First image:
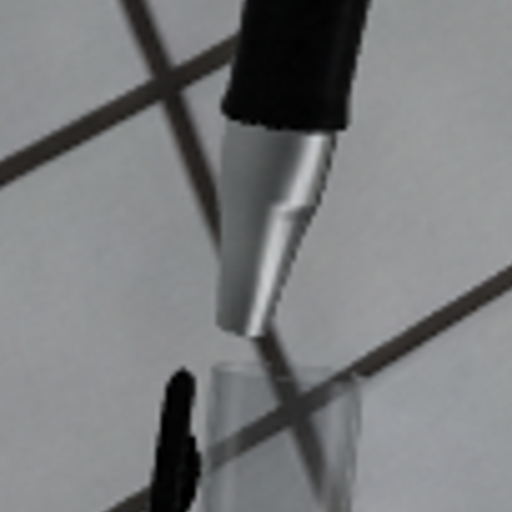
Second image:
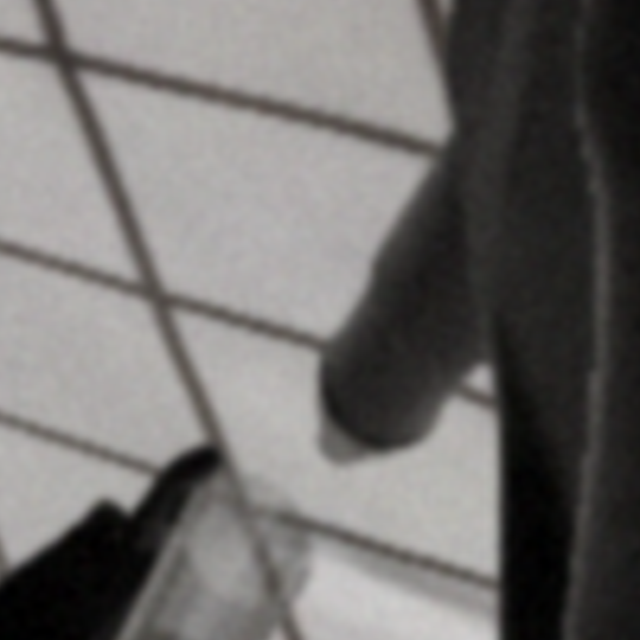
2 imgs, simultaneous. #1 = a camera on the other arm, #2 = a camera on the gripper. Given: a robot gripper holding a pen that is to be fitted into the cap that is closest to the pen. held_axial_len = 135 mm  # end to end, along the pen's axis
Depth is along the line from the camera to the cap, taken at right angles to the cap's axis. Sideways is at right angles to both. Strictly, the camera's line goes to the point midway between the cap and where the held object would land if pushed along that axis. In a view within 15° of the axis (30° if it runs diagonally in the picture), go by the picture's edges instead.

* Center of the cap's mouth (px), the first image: (286,371)
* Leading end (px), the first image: (240,333)
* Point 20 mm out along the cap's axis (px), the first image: (315,65)
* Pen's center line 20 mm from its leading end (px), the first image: (295,54)
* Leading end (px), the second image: (340,441)
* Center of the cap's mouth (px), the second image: (246,539)
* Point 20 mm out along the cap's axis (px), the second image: (308,428)
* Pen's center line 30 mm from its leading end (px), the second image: (421,325)
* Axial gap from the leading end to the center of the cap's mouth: 1.4 mm
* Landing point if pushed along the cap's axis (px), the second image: (336,448)
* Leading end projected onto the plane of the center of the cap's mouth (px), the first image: (238,352)
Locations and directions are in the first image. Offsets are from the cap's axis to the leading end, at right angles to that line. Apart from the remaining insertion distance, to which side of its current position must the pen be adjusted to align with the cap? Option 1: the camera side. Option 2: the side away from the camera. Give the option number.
1
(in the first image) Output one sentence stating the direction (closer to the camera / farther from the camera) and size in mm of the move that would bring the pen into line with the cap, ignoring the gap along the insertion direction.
Move it 9.7 mm closer to the camera.
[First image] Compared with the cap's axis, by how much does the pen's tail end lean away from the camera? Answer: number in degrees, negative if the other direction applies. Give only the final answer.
-7
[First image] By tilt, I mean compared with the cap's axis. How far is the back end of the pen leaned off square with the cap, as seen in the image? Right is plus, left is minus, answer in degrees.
6°
